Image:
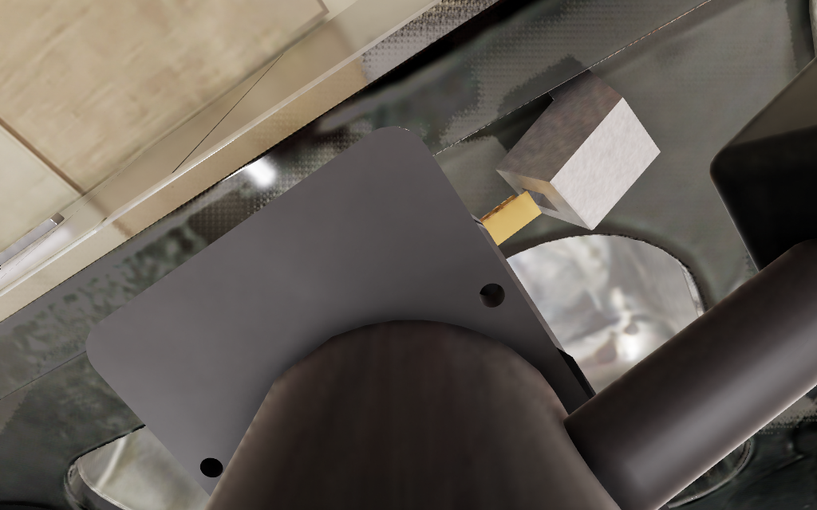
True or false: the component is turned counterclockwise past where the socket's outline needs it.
True
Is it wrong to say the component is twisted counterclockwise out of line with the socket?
No
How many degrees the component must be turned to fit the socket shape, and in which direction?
17.8° clockwise
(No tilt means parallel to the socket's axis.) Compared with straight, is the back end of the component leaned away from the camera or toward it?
Toward the camera
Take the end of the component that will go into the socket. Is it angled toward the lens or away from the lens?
Away from the lens
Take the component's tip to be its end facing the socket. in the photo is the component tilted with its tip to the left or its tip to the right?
right
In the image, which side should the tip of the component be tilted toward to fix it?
Left
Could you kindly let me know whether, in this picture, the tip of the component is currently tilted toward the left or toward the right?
The tip is tilted toward the right.
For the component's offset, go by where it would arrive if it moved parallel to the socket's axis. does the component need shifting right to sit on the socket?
yes
